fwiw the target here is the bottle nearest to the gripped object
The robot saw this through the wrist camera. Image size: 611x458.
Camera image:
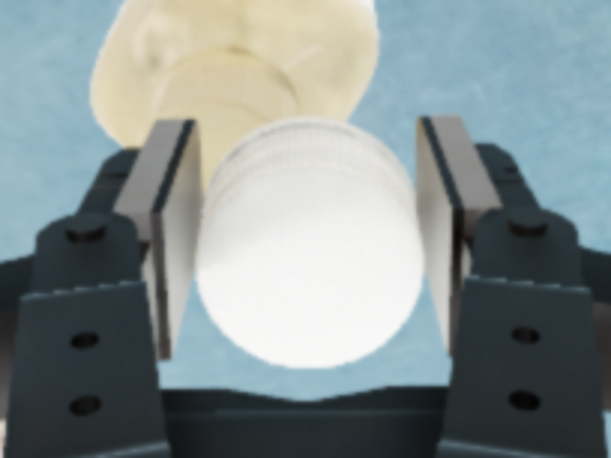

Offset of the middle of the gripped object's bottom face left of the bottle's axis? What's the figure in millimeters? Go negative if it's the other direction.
-18
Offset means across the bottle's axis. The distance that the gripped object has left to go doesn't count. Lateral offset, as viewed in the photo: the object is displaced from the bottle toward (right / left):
Right
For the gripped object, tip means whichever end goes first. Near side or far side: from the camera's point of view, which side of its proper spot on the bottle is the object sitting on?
Near side
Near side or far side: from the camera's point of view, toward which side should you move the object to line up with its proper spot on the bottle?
Far side
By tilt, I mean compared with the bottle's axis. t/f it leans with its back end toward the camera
true
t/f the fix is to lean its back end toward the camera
false
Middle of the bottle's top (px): (215, 172)
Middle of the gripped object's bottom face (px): (309, 216)
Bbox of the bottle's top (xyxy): [131, 98, 298, 242]
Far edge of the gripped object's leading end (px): (299, 312)
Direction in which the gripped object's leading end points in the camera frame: [0.00, -0.25, 0.97]
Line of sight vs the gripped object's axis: 27°
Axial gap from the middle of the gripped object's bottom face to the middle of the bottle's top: 15 mm
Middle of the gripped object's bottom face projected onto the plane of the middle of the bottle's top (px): (309, 172)
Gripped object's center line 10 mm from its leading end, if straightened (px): (309, 251)
